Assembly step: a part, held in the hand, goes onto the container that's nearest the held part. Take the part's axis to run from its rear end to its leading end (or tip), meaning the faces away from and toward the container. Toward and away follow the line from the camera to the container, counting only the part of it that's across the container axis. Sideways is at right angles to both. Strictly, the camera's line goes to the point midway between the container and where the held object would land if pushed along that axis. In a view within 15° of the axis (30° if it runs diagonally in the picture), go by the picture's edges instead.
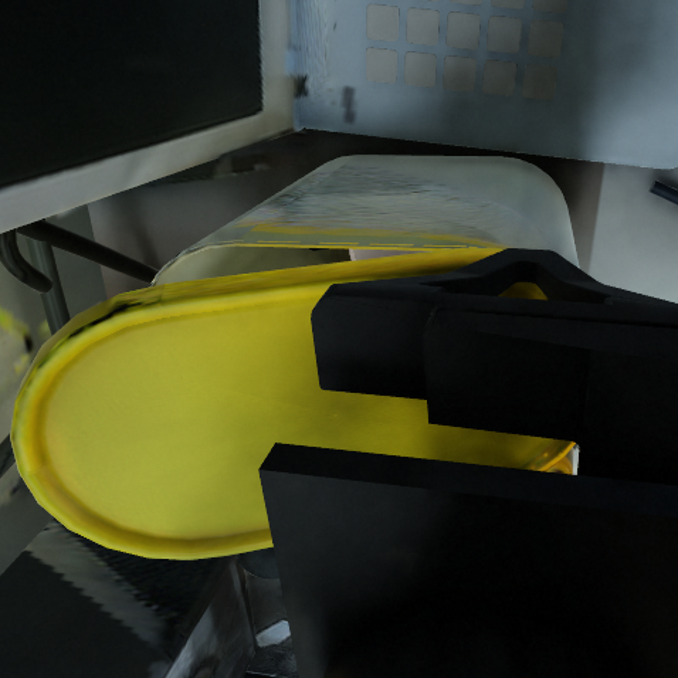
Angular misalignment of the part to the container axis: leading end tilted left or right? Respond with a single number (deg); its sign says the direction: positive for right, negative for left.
-20
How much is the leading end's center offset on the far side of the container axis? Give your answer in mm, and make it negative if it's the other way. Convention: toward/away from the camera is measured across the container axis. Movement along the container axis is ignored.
-4.6
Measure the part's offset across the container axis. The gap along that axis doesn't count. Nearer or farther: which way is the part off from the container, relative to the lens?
Nearer
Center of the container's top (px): (360, 355)
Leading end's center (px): (335, 399)
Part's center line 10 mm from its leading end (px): (338, 419)
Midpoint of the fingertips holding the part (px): (529, 380)
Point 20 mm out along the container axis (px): (343, 387)
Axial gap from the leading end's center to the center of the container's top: 32.4 mm
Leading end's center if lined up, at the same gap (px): (331, 411)
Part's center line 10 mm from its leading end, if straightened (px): (324, 419)
